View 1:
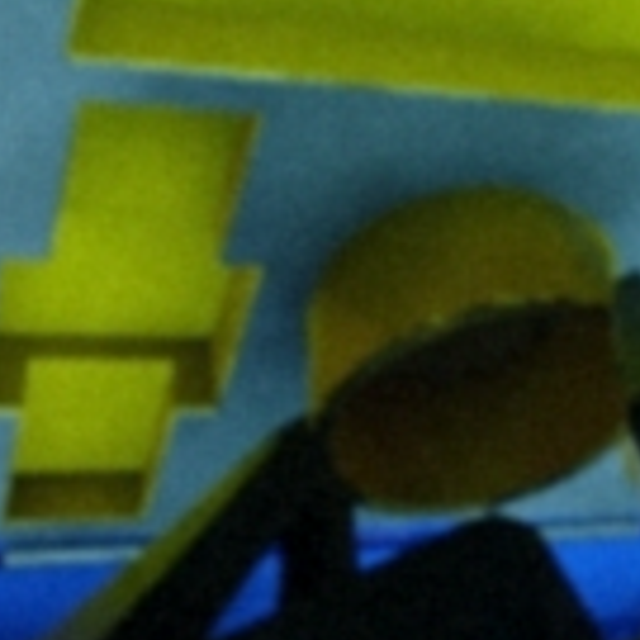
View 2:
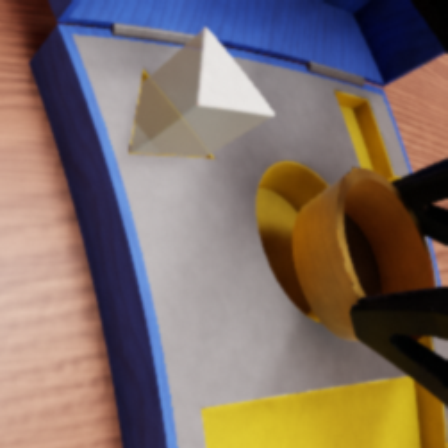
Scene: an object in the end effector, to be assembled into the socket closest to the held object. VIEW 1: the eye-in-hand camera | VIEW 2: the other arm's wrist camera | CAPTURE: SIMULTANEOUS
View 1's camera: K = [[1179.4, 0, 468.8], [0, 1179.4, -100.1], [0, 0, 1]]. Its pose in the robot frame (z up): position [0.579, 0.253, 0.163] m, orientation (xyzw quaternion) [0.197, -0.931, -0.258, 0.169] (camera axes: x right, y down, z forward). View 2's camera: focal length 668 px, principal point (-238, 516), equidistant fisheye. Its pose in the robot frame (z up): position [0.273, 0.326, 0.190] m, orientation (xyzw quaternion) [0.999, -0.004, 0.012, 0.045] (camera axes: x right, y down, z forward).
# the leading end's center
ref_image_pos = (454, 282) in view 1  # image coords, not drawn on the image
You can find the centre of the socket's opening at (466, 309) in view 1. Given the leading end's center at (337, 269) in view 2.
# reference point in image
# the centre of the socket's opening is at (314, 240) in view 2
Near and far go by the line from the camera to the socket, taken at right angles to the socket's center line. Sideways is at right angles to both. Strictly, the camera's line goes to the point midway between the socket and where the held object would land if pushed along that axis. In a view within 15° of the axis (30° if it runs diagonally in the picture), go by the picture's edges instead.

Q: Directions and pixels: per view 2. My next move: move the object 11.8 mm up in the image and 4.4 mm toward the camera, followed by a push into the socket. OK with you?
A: Yes. It's already straight, so go ahead.

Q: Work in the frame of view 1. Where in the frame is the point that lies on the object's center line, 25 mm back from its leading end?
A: (487, 410)

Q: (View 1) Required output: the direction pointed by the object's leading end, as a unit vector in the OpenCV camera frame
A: [-0.22, -0.56, 0.80]

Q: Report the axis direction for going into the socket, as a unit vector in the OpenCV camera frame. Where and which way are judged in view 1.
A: [-0.21, -0.55, 0.81]

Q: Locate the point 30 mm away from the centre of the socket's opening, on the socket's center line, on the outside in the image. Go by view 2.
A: (375, 220)

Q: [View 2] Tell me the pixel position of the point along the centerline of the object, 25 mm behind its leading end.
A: (388, 254)

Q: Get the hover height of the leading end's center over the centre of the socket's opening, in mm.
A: 3.1 mm

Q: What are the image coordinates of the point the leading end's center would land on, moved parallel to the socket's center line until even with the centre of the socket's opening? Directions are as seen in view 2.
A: (332, 271)

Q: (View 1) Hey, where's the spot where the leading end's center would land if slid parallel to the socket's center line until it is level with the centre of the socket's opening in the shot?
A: (450, 268)
